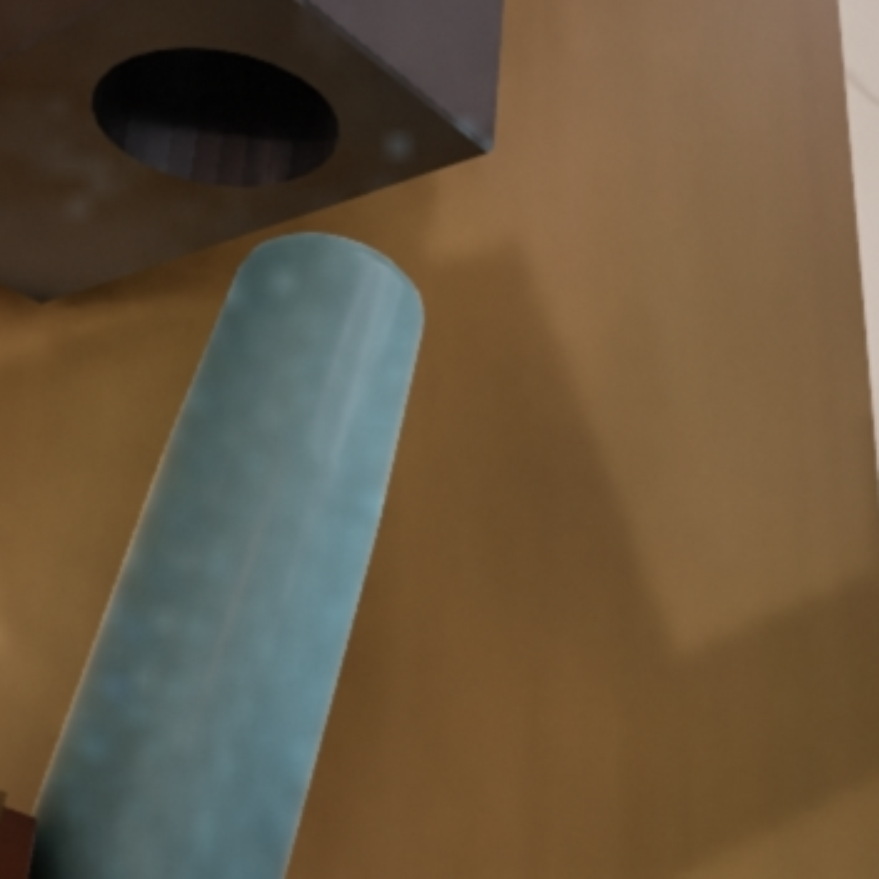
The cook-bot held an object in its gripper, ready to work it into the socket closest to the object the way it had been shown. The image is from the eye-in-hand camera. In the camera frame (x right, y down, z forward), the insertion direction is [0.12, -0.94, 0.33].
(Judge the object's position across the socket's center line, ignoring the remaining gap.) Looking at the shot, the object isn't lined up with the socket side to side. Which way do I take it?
Left

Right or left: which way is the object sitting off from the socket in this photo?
right

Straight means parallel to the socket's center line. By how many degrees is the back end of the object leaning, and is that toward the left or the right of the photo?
10°, toward the left.

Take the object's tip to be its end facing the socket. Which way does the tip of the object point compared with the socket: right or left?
Right

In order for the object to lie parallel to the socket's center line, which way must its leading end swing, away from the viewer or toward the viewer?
toward

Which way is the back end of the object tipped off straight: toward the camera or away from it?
The back end is tipped toward the camera.

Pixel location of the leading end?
(336, 279)

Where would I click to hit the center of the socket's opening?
(215, 123)

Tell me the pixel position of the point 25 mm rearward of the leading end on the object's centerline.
(269, 491)

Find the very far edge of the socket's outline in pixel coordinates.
(213, 184)

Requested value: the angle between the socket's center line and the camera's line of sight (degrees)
58

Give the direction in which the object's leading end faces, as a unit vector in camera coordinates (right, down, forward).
[0.28, -0.85, 0.44]

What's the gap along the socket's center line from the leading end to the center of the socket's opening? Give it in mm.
16.1 mm

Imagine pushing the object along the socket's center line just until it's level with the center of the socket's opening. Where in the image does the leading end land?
(351, 144)

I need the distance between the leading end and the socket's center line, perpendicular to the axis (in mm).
14.6
